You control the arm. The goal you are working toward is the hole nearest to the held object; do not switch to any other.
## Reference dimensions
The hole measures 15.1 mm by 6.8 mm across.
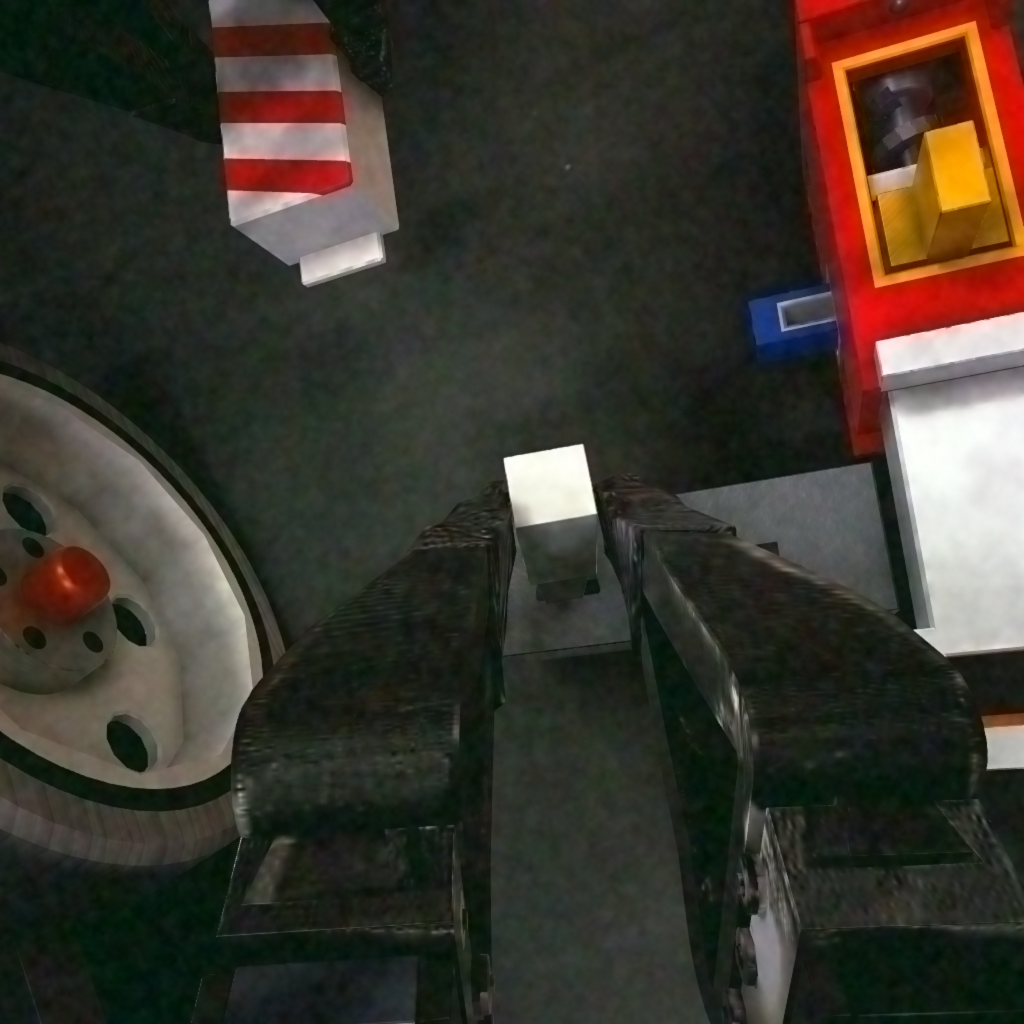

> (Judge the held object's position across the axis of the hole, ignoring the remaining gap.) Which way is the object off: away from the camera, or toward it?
toward

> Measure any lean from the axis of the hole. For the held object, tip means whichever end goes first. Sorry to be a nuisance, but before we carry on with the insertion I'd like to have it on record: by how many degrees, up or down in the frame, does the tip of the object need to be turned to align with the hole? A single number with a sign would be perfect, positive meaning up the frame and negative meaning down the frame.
+13.6°

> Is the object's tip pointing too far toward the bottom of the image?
Yes

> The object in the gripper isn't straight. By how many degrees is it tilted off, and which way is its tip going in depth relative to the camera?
10.4°, tip away from the camera

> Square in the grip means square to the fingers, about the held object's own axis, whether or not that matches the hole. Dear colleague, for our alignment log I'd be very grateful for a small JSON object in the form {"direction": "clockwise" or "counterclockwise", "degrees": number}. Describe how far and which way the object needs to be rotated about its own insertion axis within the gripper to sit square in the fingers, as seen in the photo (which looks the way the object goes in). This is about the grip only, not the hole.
{"direction": "clockwise", "degrees": 6.4}

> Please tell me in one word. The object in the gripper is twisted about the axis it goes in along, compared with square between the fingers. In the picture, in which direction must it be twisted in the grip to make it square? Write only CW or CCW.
CW

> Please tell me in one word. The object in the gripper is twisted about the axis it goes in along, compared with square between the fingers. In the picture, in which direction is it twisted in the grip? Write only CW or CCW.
CCW

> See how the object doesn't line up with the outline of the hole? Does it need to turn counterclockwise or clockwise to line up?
clockwise

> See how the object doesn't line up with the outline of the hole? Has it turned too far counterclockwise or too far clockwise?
counterclockwise

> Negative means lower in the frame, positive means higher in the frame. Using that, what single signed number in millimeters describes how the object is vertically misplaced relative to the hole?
-2.3 mm

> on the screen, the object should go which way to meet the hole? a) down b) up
b
